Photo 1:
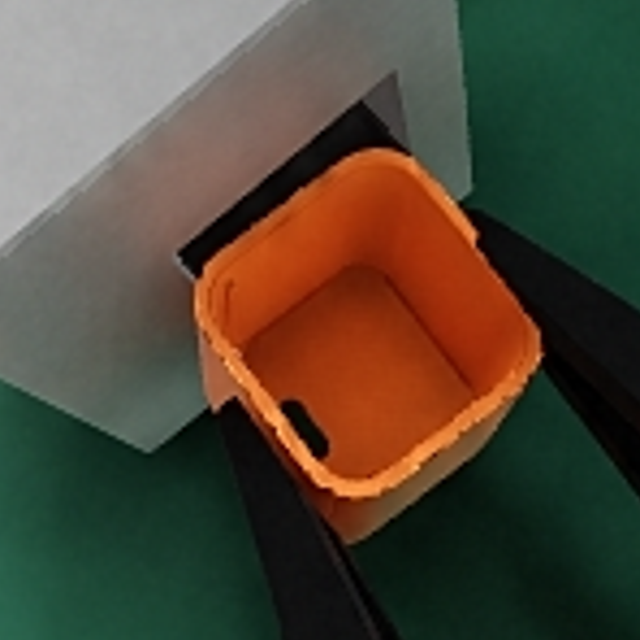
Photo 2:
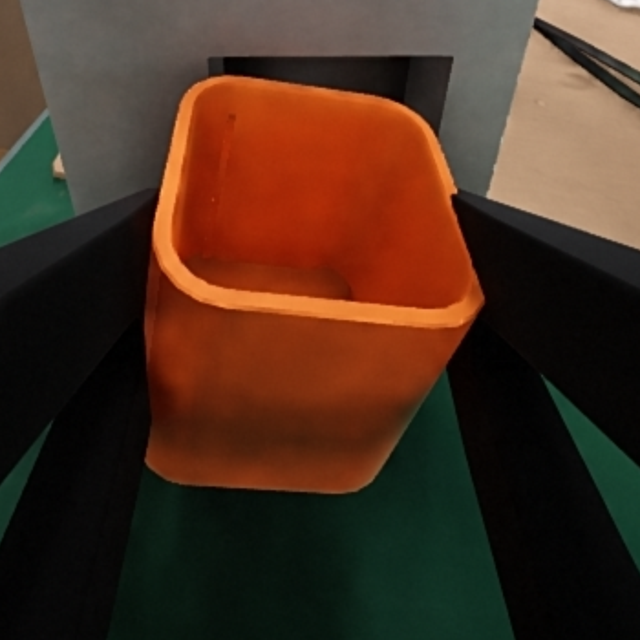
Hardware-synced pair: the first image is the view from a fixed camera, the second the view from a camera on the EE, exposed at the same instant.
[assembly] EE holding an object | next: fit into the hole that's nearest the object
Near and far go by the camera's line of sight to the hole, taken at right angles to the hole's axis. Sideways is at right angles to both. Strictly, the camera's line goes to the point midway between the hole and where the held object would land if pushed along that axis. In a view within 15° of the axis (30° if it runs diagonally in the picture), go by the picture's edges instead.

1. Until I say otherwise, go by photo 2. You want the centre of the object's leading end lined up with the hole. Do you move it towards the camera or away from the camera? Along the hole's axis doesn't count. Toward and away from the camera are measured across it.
Towards
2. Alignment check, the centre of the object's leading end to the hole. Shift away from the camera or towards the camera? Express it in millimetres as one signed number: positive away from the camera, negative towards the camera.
-1.4
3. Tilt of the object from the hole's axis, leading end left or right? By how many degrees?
0.3° left
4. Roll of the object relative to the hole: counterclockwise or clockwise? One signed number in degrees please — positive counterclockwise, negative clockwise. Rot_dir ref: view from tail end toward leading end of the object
-10.7
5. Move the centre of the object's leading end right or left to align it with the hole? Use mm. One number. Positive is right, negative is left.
6.4
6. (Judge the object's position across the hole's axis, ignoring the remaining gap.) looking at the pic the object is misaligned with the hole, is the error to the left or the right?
to the left
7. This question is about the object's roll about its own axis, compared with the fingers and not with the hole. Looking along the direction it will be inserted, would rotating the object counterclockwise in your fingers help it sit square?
Yes
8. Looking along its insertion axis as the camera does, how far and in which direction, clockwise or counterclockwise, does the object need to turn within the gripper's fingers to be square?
It needs to turn 10.8° counterclockwise in the fingers.
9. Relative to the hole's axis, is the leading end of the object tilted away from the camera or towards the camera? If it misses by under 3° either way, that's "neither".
neither
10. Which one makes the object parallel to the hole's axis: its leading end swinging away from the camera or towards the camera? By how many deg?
0.3° towards
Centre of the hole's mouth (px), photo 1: (303, 205)
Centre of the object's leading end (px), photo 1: (278, 256)
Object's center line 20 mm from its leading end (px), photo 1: (379, 387)
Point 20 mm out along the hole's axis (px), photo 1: (407, 336)
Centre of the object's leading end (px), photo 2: (283, 179)
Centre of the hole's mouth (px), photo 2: (325, 157)
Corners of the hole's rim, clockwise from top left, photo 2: (207, 56), (454, 55), (419, 238), (220, 240)
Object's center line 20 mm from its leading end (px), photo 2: (287, 305)
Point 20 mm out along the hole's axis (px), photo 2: (339, 277)
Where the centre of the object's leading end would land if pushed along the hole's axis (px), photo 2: (283, 167)
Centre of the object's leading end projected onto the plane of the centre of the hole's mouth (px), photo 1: (266, 241)
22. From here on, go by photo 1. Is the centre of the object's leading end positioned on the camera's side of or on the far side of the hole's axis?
Far side
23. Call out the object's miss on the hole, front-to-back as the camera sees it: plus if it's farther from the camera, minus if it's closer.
+1.6 mm
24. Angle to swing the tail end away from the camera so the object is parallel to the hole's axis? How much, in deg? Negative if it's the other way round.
0.3
